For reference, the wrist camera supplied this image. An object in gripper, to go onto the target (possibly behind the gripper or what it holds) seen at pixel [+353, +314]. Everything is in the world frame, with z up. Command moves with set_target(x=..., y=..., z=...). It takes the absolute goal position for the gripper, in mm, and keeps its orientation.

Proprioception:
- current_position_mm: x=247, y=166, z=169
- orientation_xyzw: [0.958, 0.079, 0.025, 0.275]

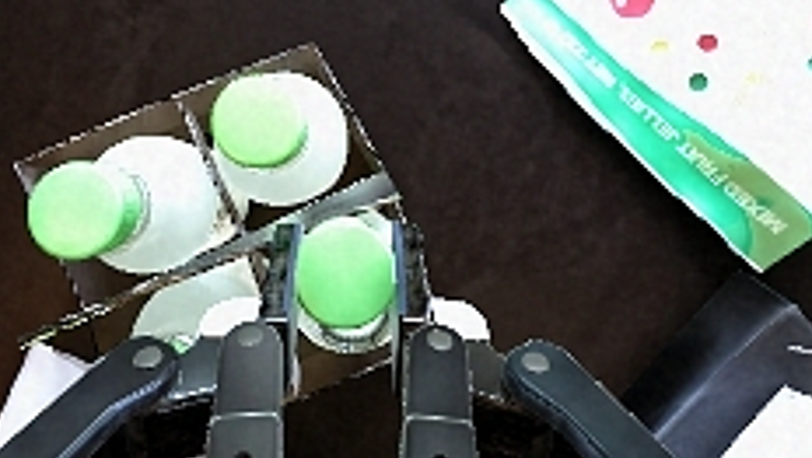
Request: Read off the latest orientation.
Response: [0.958, 0.079, 0.025, 0.275]
